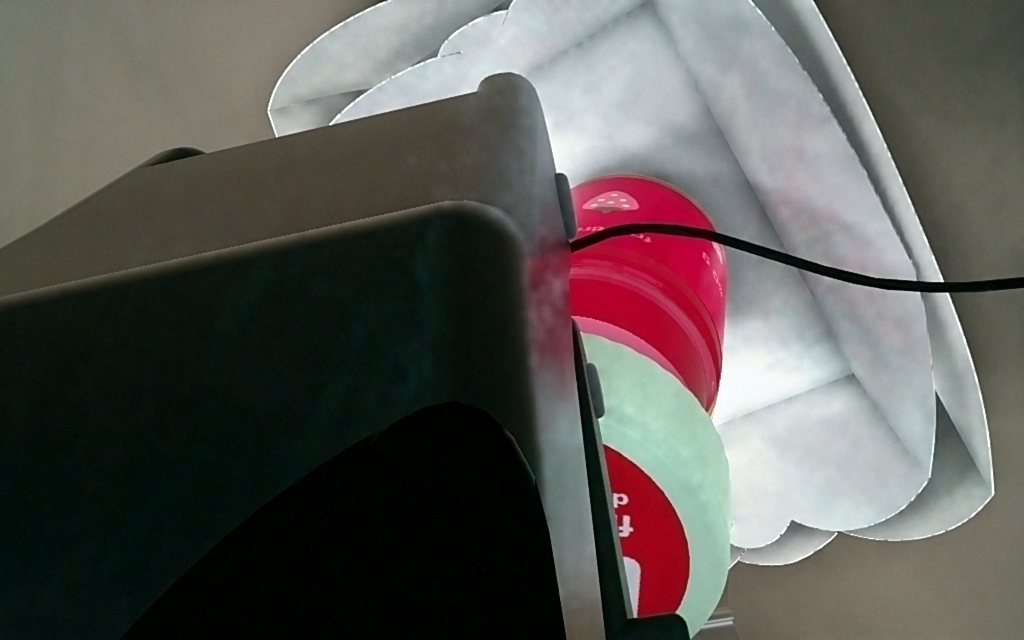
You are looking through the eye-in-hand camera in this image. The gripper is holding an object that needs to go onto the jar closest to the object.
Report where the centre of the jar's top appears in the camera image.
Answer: (570, 432)

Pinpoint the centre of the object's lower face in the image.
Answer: (556, 477)

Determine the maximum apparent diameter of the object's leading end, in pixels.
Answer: 340

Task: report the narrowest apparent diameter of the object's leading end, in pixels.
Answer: 271

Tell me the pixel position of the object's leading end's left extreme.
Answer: (399, 423)

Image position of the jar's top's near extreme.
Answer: (608, 321)

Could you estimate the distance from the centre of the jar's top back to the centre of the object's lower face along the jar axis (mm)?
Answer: 17.4

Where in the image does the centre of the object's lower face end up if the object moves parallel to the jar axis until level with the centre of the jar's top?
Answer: (576, 421)

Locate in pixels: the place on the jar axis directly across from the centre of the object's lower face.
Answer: (550, 488)

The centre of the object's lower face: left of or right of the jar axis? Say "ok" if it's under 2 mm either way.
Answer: ok

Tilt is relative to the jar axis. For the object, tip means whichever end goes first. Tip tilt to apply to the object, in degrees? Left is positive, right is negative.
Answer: -2°

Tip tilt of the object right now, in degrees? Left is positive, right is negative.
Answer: +2°

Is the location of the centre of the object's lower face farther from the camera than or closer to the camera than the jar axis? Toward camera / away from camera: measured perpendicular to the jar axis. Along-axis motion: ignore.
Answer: Closer

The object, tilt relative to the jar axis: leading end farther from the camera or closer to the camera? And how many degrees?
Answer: 0 degrees
